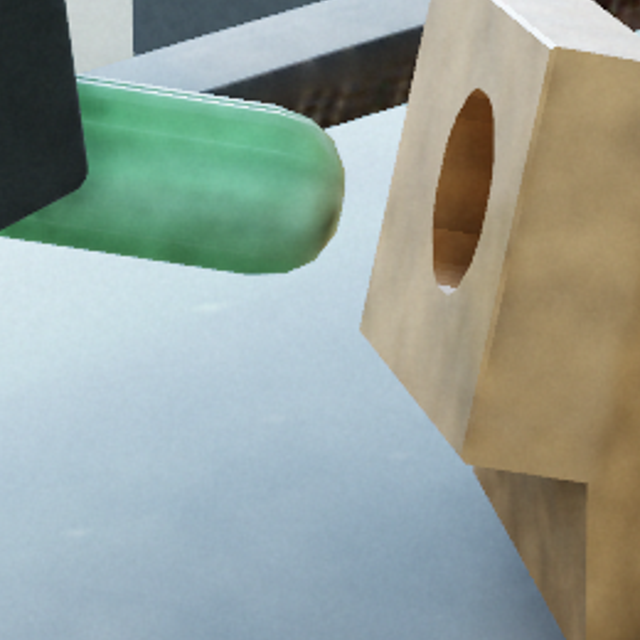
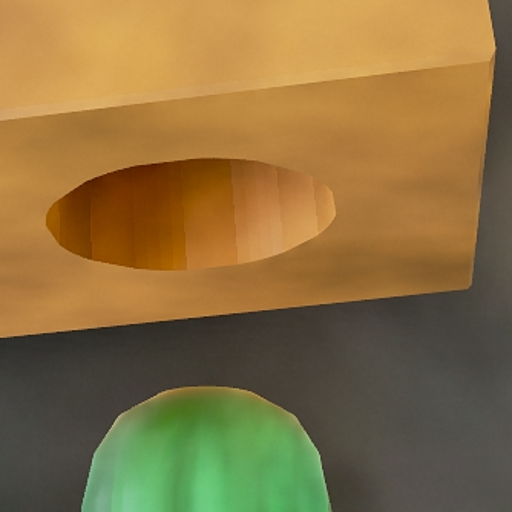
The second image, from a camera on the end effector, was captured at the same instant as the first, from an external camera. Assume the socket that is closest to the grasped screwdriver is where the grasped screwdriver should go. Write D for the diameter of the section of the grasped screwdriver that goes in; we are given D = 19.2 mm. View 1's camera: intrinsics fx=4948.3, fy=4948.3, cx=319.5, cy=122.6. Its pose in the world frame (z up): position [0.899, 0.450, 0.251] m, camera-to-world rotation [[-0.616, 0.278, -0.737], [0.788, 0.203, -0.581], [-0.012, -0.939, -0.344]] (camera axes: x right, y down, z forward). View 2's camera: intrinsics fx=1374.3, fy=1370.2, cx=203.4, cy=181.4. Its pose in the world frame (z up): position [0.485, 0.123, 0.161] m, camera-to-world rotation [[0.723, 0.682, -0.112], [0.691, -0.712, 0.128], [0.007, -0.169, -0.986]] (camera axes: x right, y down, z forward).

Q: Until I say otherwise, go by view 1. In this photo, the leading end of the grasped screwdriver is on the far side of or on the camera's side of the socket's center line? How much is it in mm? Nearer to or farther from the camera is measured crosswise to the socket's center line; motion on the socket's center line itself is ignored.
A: 0.8 mm to the far side

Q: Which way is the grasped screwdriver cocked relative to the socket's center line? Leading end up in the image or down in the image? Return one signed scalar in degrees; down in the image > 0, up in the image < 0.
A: -1

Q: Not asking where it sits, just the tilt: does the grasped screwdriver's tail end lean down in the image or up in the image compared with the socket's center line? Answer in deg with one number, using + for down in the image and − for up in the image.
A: 1

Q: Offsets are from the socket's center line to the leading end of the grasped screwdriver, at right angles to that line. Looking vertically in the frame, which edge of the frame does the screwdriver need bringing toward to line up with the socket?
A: The top edge

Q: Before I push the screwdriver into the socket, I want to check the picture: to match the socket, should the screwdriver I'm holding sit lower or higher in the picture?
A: higher

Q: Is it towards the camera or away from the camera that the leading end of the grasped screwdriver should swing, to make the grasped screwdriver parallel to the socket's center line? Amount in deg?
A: 4 degrees away

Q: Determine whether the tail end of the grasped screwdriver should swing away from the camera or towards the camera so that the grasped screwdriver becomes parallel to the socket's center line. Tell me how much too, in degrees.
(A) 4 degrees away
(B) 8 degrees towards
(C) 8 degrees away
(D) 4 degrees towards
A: D

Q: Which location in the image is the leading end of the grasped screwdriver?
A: x=341, y=202

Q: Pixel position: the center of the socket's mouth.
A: x=462, y=190

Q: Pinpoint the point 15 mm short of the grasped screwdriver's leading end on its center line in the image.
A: x=212, y=182

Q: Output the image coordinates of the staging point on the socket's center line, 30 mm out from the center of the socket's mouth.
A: x=209, y=148

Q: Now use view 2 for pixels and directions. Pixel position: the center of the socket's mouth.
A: x=191, y=219

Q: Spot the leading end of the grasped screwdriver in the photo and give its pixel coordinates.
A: x=207, y=393

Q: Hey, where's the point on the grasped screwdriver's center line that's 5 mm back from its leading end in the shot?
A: x=206, y=455

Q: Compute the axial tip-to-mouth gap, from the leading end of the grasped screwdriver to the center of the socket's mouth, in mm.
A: 13.7

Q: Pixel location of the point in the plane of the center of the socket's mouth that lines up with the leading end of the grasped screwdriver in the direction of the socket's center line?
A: x=196, y=235

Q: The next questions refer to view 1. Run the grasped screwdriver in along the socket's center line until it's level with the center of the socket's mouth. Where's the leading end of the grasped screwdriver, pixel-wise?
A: x=455, y=222

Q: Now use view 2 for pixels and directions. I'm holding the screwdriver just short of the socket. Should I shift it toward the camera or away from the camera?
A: I should shift it toward the camera.

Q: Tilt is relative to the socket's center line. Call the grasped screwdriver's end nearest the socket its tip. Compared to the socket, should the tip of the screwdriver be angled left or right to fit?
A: Left.

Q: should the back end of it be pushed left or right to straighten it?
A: right
